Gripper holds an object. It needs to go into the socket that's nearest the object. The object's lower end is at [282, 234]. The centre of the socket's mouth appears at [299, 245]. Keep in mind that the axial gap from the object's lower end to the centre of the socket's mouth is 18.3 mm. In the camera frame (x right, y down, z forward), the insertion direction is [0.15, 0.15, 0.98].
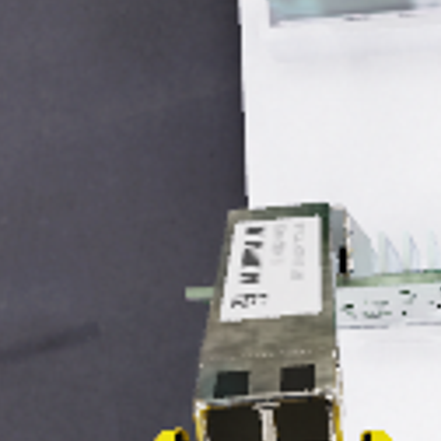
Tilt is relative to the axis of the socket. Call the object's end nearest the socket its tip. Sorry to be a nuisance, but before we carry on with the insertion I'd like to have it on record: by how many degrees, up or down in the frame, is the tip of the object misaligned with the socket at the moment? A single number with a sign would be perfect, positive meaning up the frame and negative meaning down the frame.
+26°
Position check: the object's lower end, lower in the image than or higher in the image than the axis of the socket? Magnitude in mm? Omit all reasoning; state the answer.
lower, 0.2 mm
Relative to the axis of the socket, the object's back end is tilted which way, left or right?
right
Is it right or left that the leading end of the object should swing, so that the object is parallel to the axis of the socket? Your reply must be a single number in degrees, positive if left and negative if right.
-6
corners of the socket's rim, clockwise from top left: [250, 216], [344, 209], [348, 275], [254, 281]
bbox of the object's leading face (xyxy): [228, 199, 335, 267]
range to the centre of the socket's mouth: 19.8 cm
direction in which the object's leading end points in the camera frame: [0.03, -0.29, 0.96]
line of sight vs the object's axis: 20 degrees
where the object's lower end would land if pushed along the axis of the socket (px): [299, 246]
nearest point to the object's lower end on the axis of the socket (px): [281, 232]
